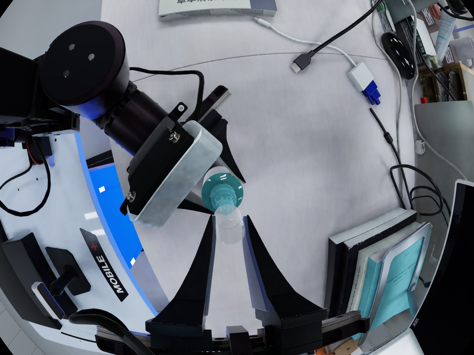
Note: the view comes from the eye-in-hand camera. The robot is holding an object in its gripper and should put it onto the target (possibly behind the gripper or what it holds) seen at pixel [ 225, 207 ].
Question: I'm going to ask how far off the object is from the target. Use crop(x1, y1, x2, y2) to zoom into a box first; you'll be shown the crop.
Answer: crop(180, 160, 280, 260)
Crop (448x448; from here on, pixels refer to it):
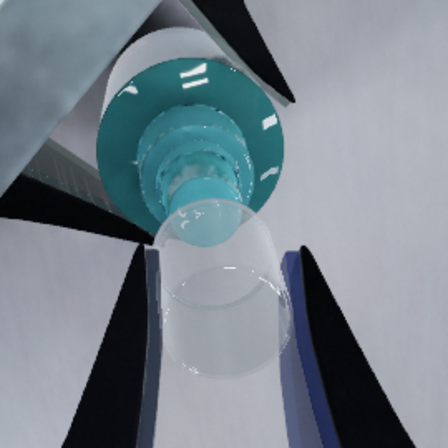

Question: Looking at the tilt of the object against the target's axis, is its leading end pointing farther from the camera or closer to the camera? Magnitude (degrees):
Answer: closer, 2°

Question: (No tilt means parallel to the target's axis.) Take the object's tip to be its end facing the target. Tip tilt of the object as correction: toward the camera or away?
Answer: As correction, the tip should be tilted 2° away from the camera.

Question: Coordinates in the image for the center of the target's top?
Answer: [205, 213]

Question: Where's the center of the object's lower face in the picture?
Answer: [213, 255]

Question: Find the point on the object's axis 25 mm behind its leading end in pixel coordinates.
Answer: [227, 325]

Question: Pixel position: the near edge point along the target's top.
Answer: [198, 177]

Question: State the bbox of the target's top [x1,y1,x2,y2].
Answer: [167, 177, 242, 248]

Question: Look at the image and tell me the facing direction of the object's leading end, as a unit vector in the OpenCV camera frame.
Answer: [-0.13, -0.22, 0.97]

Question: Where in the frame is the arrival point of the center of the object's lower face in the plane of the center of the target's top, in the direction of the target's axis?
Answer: [204, 211]

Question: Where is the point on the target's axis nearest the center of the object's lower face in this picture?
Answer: [214, 257]

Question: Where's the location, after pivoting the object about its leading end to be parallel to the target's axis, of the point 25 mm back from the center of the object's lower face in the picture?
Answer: [226, 319]
